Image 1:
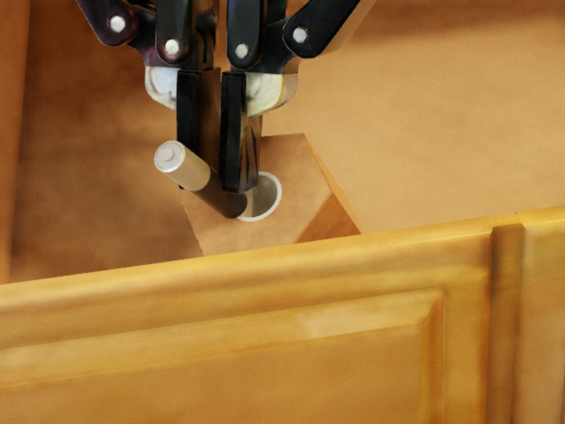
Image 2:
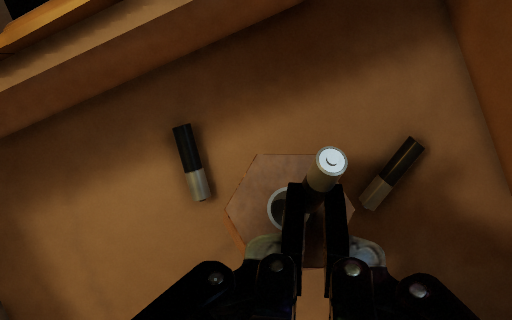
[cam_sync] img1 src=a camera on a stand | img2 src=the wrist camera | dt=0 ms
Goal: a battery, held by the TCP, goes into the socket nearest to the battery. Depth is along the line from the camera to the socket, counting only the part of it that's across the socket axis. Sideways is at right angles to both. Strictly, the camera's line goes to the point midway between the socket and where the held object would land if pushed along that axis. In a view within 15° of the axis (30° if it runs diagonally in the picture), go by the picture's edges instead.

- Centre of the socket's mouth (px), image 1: [254, 196]
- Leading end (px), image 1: [233, 204]
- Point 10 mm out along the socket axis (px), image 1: [242, 180]
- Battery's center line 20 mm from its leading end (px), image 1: [204, 182]
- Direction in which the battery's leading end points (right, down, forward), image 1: [0.41, 0.33, 0.85]
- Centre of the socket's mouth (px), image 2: [290, 209]
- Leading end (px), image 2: [306, 201]
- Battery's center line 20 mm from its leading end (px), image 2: [317, 184]
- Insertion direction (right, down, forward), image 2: [-0.07, 0.24, 0.97]
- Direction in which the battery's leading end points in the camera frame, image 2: [-0.10, 0.39, 0.92]
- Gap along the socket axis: 0.7 mm
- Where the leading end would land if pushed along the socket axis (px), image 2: [306, 201]
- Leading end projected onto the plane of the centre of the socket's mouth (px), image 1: [234, 205]

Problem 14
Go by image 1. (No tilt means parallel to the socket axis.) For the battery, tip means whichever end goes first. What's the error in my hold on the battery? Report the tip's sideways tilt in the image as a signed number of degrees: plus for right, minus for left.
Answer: 7°

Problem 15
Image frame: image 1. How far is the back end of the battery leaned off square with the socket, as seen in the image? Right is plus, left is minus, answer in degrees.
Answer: -7°

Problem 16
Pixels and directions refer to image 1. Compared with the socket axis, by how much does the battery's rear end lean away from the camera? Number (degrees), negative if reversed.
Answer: -6

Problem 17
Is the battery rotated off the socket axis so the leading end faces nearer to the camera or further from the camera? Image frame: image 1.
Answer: Further

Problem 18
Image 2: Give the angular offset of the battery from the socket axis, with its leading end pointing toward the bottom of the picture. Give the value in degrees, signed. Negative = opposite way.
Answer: 9

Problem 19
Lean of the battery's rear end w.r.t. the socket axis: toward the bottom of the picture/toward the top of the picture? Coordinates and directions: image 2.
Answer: Up
